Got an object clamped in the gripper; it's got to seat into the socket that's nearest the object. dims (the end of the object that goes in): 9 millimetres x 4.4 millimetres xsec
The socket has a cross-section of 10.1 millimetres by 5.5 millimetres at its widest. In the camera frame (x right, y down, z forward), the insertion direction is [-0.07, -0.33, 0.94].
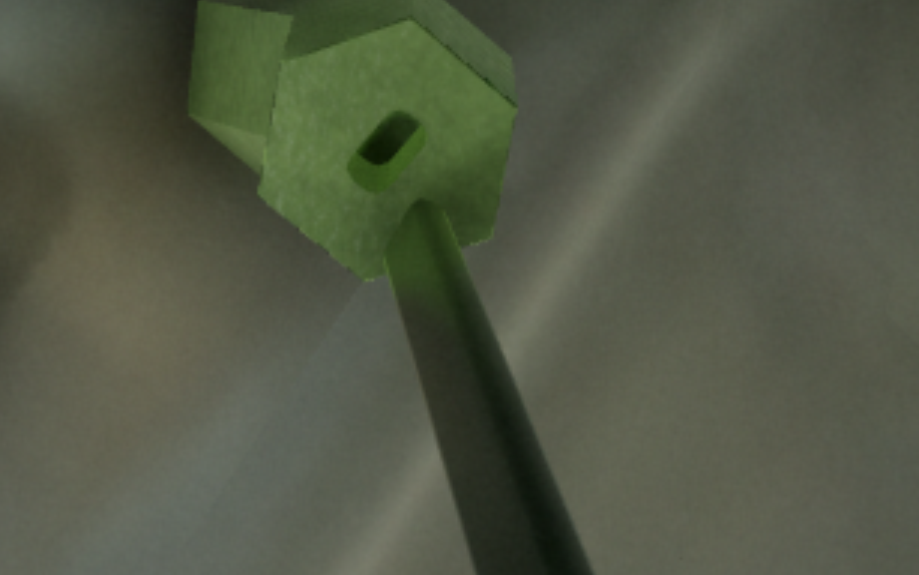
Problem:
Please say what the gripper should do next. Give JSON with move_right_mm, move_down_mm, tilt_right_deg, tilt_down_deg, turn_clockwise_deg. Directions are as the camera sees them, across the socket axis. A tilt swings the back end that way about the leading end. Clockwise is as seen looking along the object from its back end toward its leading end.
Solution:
{"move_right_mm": -2.7, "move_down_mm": -8.8, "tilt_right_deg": -5, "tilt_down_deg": 1, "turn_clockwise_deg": 11}
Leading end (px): [413, 233]
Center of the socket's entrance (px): [387, 152]
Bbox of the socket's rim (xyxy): [347, 110, 427, 193]
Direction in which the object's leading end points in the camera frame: [-0.16, -0.30, 0.94]
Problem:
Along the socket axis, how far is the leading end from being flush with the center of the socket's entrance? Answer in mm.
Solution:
Can't tell exactly from nearly end-on: about 0 to 30 mm. A side view would settle it.
